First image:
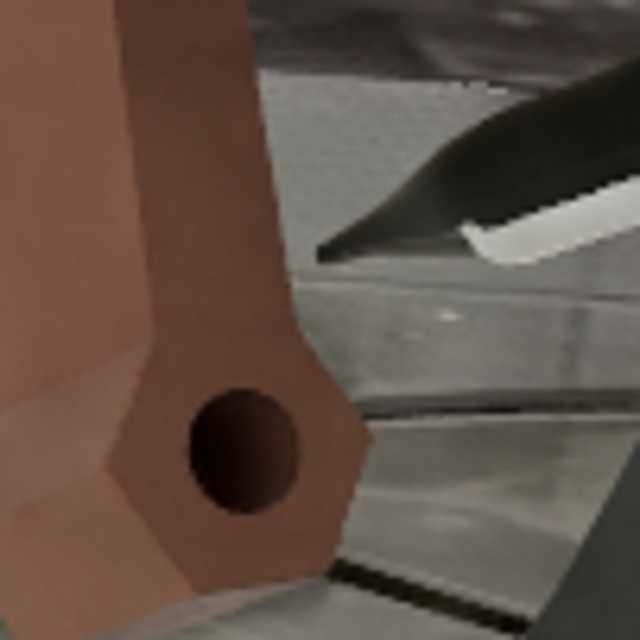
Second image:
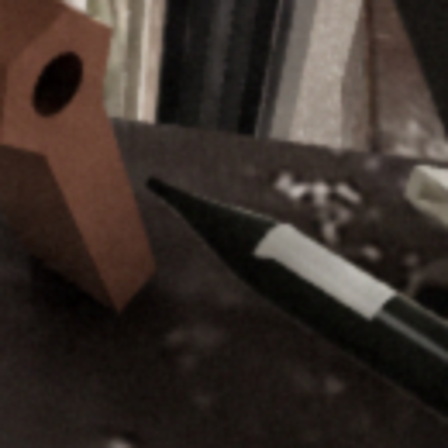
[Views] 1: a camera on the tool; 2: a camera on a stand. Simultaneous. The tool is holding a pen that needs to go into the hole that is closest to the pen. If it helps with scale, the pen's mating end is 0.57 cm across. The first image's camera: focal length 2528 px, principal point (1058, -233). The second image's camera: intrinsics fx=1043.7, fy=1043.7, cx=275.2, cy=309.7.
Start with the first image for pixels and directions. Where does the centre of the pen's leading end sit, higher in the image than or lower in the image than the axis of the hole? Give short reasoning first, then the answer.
Leading end at (326, 254), hole at (245, 450)
Gap along the axis ≈ 11.7 mm
Pushed straight in, it lands at (226, 305)
Its miss has a component of 139.8 px toward the top of the picture
Scale that way ≈ 15.44 px/mm
Offset = 139.8 / 15.44 = 9.1 mm
So: higher

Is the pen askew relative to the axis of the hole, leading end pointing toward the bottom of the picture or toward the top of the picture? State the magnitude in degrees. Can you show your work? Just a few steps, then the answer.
Leading end at (326, 254)
20 mm back along its center line: (527, 179)
If it were straight, that would be at (518, 157)
The difference has a component of 24.1 px toward the bottom of the picture
At about 17.14 px/mm, that's 24.1 / 17.14 = 1.4 mm
Its rear end leans asin(1.4 / 20) = 4° that way, so its leading end points toward the top of the picture
So: up, 4 degrees

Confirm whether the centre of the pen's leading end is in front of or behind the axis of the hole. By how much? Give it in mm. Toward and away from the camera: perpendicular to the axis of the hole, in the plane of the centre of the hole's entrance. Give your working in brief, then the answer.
The first image: leading end at (326, 254), hole at (245, 450)
The second image: leading end at (150, 182), hole at (58, 84)
Let g be the gap along the axis, d the offset away from the first image's camera, and s the offset downward in the first image
s ≈ -9.1 mm
In the first image it looks 8.6 mm out along the axis: 0.55 g + 0.84 d + 0.04 s = 8.6
In the second image it looks 14.6 mm out along the axis: 0.84 g - 0.05 d - 0.55 s = 14.6
Solving: g = 11.6 mm, d = 3.1 mm
So: behind, 3.1 mm
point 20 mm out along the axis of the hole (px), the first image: (426, 370)
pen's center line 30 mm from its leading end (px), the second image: (356, 313)
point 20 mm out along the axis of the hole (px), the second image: (195, 172)
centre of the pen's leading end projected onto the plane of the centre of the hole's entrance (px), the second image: (76, 134)
